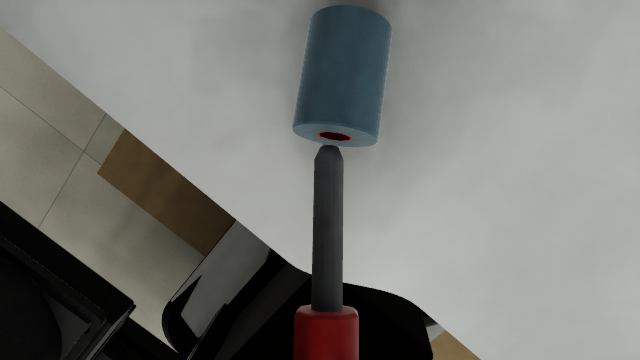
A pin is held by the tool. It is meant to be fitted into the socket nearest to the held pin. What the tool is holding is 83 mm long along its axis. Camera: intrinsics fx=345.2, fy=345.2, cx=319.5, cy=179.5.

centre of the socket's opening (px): (334, 136)
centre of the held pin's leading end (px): (329, 147)
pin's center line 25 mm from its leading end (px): (328, 237)
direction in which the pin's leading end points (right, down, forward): [0.02, -0.99, 0.16]
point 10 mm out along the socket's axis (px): (329, 170)
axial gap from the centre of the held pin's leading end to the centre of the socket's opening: 4.1 mm
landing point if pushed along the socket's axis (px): (331, 132)
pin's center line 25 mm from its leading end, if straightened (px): (315, 236)

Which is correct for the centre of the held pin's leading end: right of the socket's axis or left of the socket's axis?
left
